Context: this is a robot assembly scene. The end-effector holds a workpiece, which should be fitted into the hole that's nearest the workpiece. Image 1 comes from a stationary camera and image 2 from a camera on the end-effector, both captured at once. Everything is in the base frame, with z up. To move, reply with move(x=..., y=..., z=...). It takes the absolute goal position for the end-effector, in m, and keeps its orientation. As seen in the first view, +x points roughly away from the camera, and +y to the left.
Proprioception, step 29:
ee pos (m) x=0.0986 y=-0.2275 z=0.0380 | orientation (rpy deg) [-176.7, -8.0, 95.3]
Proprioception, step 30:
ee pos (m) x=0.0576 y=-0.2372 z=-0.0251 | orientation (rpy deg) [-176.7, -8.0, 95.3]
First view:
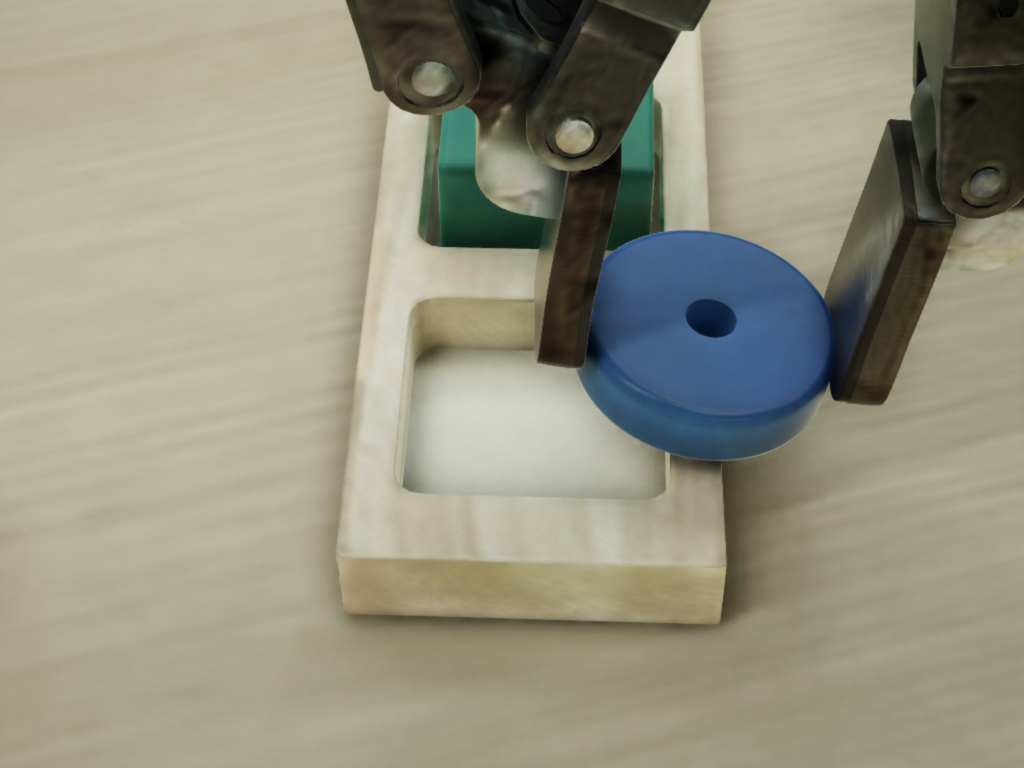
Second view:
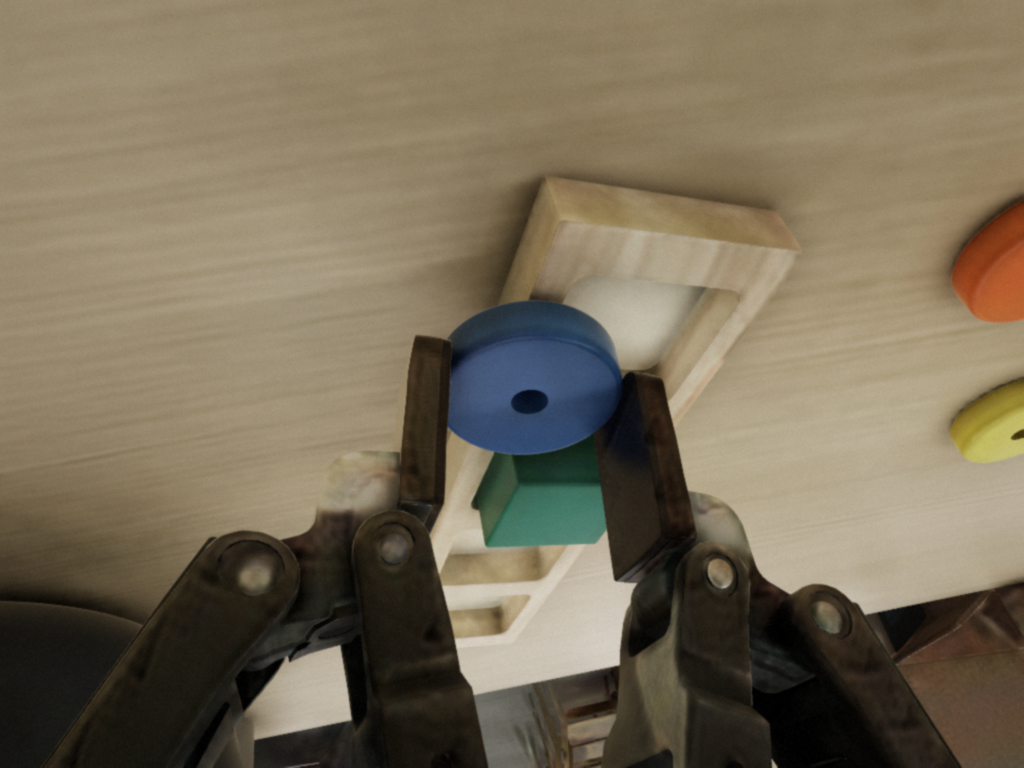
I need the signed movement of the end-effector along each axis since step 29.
x=-0.0410 y=-0.0097 z=-0.0631
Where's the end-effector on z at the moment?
-0.0251 m
